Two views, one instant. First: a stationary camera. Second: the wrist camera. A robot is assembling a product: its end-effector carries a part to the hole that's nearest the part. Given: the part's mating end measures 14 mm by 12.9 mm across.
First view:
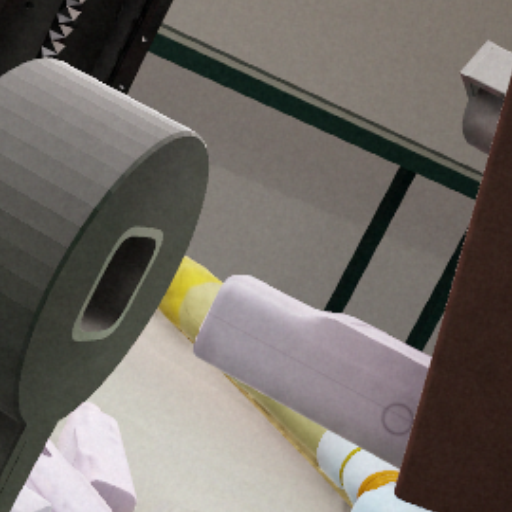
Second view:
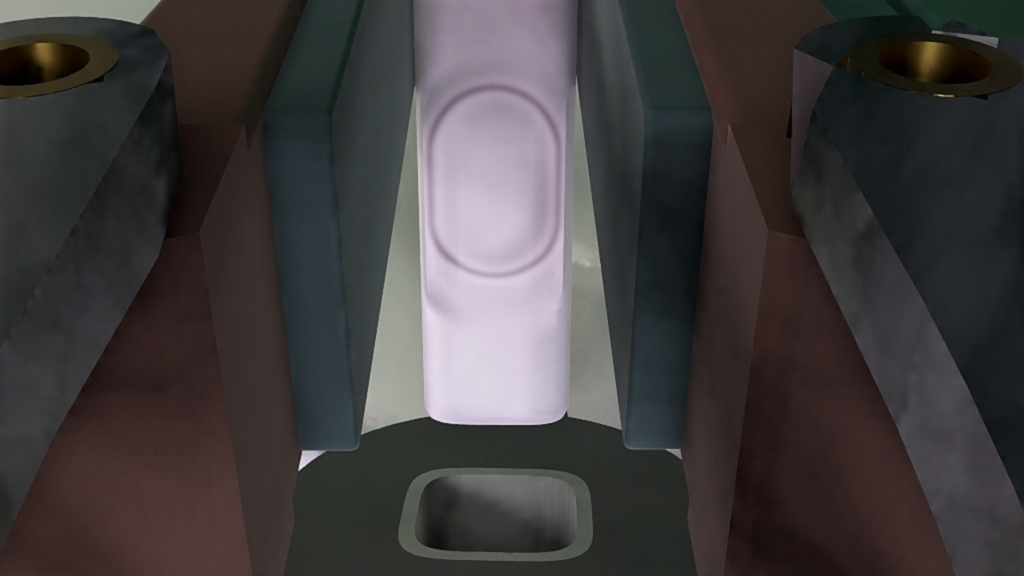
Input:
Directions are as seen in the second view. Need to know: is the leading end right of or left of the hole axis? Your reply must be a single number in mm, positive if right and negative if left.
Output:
0

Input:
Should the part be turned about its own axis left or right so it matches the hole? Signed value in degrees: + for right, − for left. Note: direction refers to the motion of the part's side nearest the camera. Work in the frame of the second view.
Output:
-1

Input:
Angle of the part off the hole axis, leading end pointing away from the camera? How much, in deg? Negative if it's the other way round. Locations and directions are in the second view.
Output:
2

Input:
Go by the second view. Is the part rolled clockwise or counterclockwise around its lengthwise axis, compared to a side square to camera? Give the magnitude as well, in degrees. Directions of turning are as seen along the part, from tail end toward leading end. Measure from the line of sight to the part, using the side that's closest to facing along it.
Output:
2° clockwise

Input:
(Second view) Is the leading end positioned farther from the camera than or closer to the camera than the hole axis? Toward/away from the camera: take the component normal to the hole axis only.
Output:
Closer

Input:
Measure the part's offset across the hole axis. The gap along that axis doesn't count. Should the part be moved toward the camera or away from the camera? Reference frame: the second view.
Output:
away from the camera
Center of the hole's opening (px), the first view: (119, 283)
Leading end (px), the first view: (218, 312)
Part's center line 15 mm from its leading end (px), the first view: (312, 362)
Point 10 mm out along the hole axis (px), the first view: (176, 317)
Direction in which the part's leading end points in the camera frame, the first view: [-0.82, -0.43, 0.37]
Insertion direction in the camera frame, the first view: [-0.81, -0.46, 0.37]
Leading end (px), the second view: (497, 399)
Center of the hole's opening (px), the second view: (497, 511)
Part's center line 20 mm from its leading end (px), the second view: (496, 207)
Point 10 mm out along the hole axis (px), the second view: (497, 427)
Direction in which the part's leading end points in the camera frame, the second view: [0.00, 0.92, 0.38]
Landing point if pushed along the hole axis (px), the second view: (497, 530)
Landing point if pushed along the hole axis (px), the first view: (130, 261)

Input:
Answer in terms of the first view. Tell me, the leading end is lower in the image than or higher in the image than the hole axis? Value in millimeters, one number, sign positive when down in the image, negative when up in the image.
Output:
-4
